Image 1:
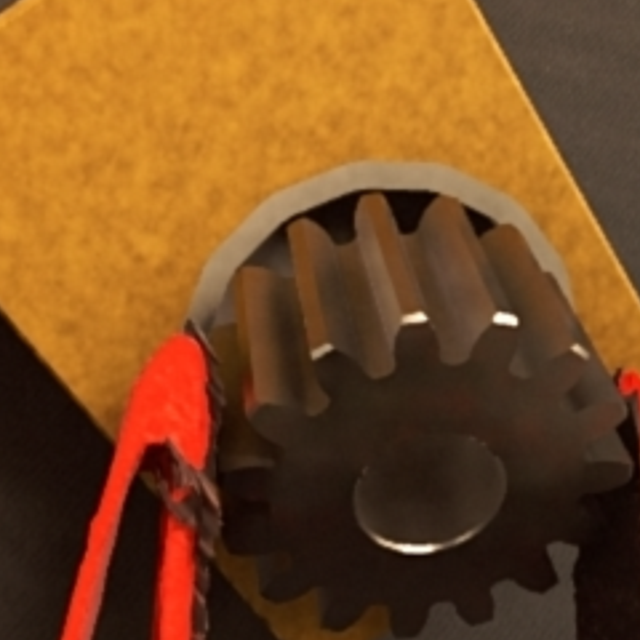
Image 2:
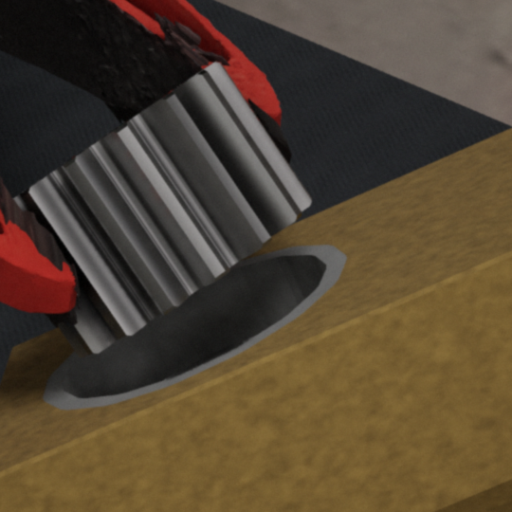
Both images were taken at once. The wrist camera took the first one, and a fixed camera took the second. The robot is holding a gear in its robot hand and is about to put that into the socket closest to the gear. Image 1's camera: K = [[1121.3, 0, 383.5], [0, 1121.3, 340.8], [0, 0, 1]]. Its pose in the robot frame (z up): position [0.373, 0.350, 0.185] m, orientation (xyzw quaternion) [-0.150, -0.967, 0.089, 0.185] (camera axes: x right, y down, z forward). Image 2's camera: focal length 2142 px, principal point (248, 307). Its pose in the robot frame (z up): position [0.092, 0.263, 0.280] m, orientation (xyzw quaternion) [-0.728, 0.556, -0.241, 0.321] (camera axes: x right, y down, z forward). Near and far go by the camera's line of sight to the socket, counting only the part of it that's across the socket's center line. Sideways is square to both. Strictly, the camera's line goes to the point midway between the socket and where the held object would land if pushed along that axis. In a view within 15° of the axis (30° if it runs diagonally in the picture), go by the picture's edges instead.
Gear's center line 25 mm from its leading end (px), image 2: (103, 142)
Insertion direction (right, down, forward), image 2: [0.41, 0.87, 0.26]
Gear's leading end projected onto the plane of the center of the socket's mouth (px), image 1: (378, 332)
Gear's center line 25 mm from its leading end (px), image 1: (429, 490)
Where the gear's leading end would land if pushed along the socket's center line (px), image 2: (214, 317)
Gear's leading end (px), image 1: (389, 351)
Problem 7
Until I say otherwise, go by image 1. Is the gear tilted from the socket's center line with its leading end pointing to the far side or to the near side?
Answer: Near side
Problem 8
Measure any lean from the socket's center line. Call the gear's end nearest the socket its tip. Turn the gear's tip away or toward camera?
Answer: away
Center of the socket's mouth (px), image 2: (193, 324)
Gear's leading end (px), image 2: (196, 279)
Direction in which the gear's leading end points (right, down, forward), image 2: [0.56, 0.82, 0.11]
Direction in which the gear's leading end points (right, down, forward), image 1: [-0.16, -0.55, 0.82]
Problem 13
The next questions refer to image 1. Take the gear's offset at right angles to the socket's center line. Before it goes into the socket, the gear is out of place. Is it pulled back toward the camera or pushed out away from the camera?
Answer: Pulled back
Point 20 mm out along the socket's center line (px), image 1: (419, 428)
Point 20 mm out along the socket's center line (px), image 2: (137, 208)
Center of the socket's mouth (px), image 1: (384, 360)
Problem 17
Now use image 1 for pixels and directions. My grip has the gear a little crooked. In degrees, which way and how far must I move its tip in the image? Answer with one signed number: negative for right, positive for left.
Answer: 7°
